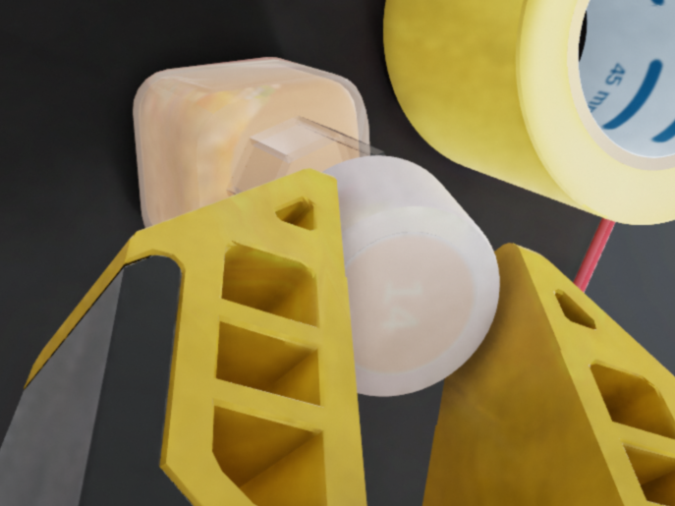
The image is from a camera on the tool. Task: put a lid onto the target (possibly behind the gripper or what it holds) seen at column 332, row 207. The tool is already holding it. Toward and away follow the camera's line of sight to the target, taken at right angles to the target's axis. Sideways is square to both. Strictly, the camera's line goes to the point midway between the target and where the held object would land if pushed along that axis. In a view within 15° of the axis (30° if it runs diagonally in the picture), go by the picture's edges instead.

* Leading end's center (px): [367, 245]
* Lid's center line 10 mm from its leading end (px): [385, 275]
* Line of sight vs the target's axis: 30°
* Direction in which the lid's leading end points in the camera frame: [-0.30, -0.26, 0.92]
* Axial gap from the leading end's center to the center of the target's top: 6.5 mm
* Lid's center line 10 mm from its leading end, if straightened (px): [400, 264]
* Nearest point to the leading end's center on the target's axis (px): [352, 217]
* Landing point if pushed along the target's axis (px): [347, 233]
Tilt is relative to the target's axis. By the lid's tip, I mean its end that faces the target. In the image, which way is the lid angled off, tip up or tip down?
Tip up
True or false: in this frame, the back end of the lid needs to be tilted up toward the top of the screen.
True
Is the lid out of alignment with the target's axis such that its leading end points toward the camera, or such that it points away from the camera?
Away
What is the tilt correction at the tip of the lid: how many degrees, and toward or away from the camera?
6° toward the camera
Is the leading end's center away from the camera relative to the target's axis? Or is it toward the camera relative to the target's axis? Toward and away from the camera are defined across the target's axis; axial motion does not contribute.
Away
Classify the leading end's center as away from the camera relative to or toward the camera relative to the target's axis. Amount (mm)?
Away, 4.5 mm
